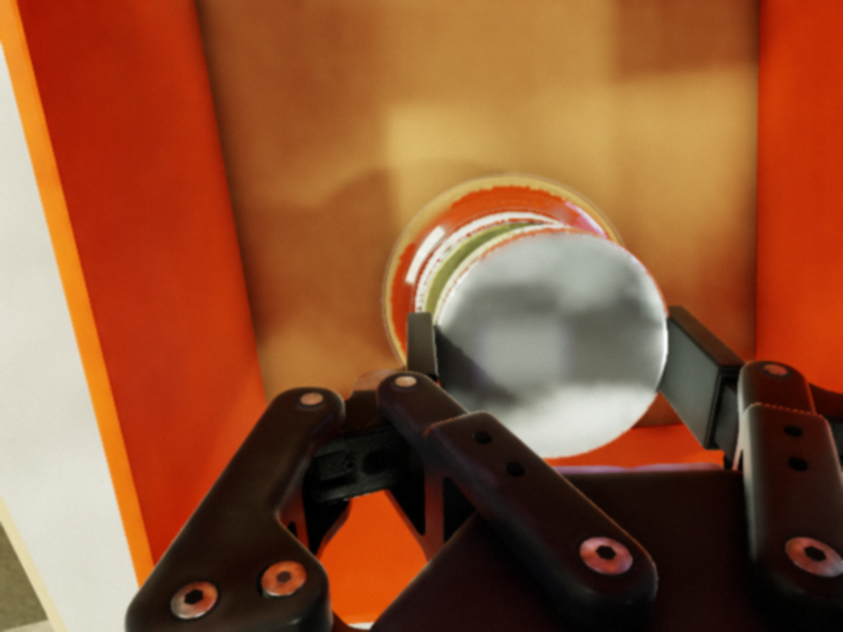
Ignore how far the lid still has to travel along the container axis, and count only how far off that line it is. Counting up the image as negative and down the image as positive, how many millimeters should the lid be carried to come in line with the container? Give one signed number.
-4 mm
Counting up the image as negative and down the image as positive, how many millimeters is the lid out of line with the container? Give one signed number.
+4 mm
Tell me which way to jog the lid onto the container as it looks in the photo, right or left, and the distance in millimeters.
Left, 7 millimeters
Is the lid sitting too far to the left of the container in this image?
No
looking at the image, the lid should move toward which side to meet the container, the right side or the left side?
the left side
